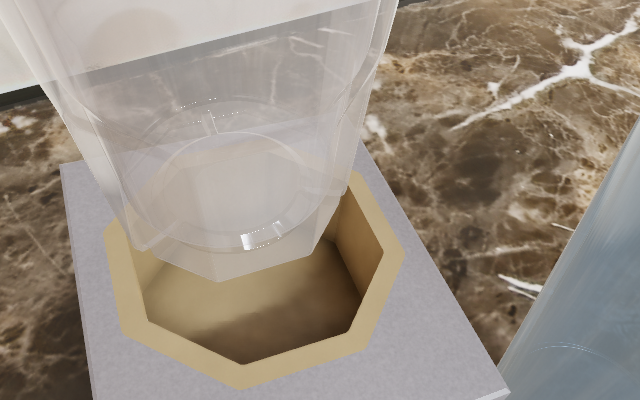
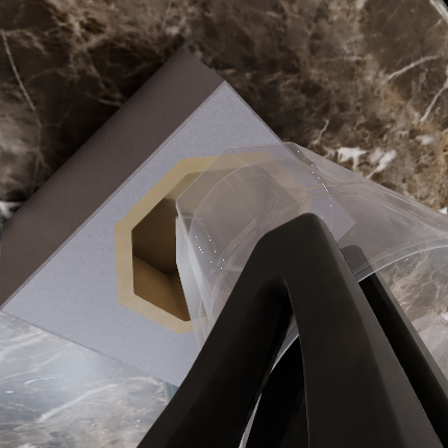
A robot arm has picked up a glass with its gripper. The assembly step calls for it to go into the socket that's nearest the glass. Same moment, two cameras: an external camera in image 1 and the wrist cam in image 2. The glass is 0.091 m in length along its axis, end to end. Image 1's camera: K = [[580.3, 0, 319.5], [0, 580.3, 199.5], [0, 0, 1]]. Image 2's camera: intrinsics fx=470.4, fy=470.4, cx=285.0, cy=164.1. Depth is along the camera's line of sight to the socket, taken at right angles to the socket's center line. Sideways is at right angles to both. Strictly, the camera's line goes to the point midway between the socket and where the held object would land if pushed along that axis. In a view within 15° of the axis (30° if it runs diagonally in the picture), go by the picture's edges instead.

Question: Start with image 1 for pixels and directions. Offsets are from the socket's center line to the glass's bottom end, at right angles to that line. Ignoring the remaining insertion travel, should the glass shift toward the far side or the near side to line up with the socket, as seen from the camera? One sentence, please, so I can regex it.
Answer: It should shift toward the near side.
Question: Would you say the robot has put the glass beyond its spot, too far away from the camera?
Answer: Yes
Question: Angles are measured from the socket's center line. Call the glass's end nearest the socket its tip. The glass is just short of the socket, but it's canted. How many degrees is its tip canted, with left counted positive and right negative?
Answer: -3°
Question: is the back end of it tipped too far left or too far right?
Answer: left
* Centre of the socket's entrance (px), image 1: [256, 242]
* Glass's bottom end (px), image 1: [233, 187]
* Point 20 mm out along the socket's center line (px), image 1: [257, 198]
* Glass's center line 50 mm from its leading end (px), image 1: [215, 44]
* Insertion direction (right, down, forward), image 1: [-0.09, 0.64, 0.76]
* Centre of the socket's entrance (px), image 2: [221, 246]
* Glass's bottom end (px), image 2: [255, 218]
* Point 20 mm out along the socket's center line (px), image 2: [239, 276]
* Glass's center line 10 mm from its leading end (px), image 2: [265, 230]
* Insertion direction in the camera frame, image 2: [-0.44, -0.40, 0.80]
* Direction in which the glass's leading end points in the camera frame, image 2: [-0.42, -0.36, 0.83]
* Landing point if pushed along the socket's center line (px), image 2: [250, 212]
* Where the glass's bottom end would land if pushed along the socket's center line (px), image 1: [233, 198]
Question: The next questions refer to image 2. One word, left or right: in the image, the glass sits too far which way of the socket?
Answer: right
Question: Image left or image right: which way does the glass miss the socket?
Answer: Image right
